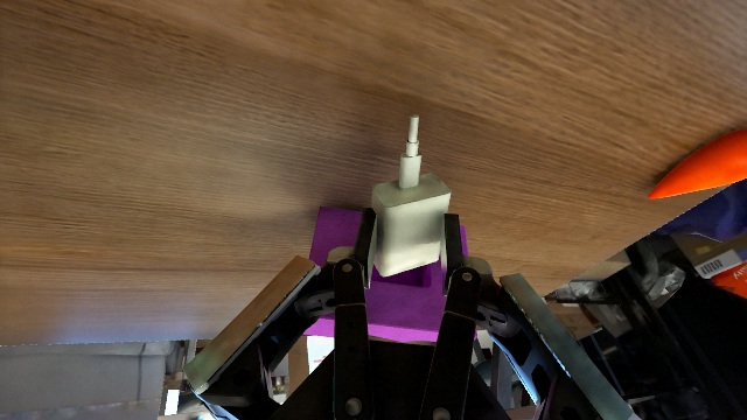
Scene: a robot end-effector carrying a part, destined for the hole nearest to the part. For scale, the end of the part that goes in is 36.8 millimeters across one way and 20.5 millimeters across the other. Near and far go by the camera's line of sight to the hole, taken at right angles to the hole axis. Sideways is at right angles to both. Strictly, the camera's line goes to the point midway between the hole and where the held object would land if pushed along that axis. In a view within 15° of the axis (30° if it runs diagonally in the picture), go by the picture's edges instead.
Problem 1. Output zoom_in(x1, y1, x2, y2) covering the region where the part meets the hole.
zoom_in(310, 110, 560, 360)
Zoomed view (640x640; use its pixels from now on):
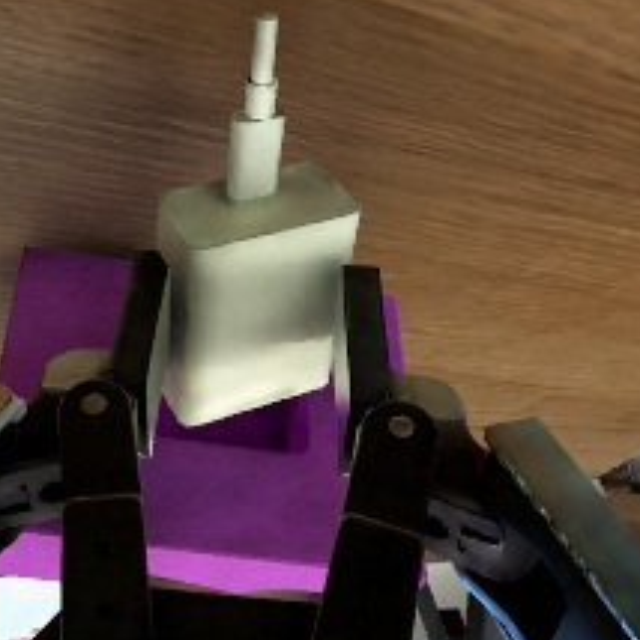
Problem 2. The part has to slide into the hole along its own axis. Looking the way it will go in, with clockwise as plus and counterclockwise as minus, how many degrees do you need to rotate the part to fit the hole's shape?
+26°
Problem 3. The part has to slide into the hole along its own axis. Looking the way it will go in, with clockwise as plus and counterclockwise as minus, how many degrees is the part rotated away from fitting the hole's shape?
-26°
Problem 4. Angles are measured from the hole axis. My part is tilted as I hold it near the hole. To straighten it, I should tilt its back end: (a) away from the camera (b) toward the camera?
b
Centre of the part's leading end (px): x=236, y=404
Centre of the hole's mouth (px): x=231, y=405
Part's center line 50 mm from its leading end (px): x=254, y=229
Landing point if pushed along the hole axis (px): x=231, y=418
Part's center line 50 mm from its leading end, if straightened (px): x=289, y=277
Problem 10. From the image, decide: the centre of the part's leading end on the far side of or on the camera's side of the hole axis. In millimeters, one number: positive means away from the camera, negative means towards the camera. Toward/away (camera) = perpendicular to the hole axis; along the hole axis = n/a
-3
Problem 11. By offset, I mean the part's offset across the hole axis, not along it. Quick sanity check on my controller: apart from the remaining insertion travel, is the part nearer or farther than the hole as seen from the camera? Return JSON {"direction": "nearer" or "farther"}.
{"direction": "nearer"}
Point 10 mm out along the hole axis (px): x=239, y=384
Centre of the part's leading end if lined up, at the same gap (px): x=237, y=391
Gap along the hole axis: 7 mm
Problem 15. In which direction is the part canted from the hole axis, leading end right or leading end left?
Right
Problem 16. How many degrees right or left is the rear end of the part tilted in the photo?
11° left.
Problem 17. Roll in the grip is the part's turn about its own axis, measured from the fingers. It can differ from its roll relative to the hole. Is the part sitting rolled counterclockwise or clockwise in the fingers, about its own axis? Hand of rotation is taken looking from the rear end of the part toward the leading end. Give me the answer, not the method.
Counterclockwise
